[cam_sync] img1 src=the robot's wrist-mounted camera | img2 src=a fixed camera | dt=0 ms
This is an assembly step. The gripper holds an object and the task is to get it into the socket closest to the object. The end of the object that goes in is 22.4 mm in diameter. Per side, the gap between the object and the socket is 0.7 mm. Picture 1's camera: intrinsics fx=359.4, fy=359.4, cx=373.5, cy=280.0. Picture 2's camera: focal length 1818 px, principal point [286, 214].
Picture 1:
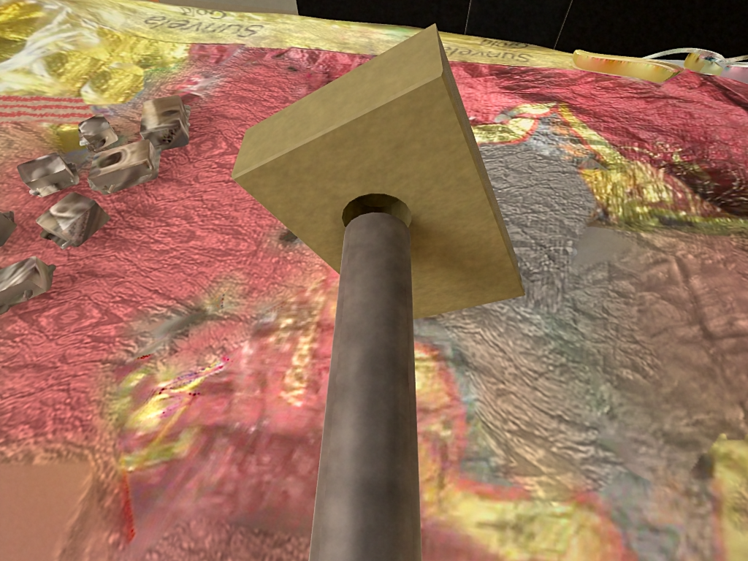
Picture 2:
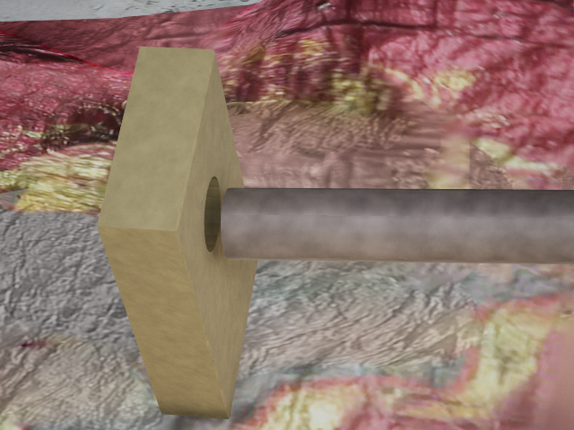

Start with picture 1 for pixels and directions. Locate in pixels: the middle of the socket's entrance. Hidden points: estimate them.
[376, 219]
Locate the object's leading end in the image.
[377, 236]
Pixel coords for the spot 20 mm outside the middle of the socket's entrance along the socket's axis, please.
[376, 267]
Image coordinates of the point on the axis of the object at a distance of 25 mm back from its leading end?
[375, 298]
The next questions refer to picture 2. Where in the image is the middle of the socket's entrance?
[212, 214]
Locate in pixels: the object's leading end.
[229, 223]
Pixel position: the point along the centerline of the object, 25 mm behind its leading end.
[308, 224]
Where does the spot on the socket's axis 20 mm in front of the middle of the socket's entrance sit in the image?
[276, 217]
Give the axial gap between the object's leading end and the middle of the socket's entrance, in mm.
5
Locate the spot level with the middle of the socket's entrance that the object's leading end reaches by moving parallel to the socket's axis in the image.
[213, 222]
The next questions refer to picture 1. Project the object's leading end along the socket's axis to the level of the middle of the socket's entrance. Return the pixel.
[377, 225]
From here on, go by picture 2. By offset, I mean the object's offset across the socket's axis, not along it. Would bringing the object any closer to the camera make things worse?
No
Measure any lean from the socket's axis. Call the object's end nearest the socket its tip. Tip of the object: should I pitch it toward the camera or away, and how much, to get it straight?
Toward, 3°
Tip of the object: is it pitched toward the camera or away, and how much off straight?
Away, 3°
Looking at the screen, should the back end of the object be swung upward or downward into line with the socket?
downward
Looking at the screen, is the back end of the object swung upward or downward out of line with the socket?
upward
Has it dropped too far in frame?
Yes
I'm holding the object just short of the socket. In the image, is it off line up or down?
down
